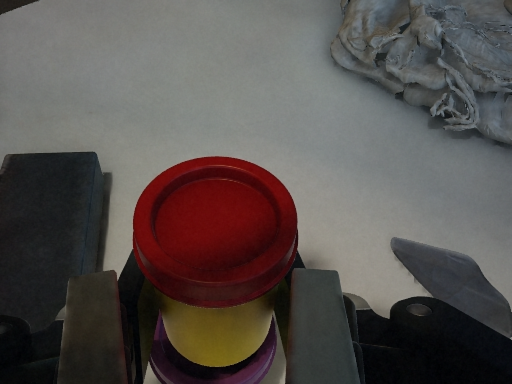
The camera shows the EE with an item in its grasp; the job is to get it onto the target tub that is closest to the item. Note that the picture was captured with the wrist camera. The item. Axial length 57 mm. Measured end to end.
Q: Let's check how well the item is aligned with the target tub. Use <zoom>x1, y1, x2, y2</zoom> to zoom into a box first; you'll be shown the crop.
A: <zoom>120, 134, 370, 384</zoom>
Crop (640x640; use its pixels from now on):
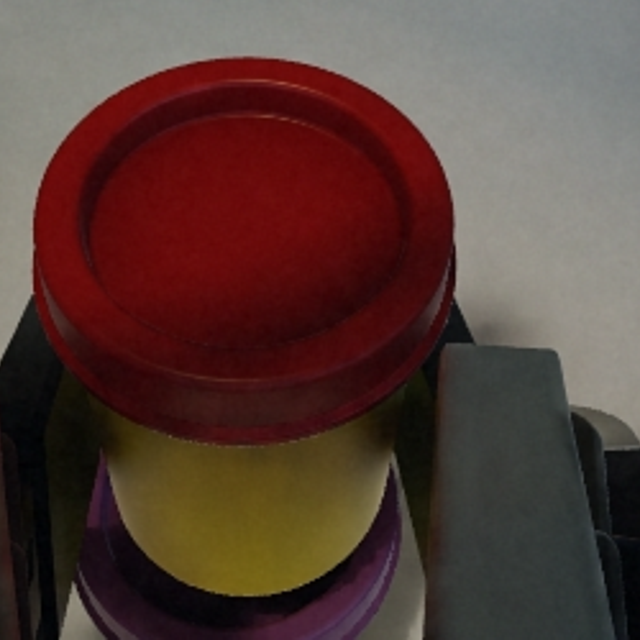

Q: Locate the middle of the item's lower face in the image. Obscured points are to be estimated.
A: (250, 466)

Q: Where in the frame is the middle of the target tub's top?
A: (235, 494)

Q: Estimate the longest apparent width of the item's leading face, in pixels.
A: 272 px

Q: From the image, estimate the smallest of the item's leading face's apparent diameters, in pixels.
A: 248 px

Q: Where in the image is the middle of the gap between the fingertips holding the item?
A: (249, 363)

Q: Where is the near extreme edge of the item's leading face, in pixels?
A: (255, 600)

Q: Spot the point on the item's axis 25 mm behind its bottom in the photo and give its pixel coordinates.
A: (249, 369)

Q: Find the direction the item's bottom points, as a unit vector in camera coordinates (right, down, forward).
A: [-0.05, 0.65, 0.76]

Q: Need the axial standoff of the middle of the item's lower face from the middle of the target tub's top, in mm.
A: 14 mm

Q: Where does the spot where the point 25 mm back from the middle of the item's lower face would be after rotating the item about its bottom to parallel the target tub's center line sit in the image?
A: (248, 365)

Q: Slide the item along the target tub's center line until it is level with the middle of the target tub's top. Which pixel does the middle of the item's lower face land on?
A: (251, 514)

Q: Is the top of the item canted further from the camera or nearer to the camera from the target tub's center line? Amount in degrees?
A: nearer, 1.1 deg

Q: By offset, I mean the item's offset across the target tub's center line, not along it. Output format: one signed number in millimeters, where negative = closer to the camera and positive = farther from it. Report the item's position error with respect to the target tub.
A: -3

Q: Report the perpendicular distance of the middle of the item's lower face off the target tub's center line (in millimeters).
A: 4 mm
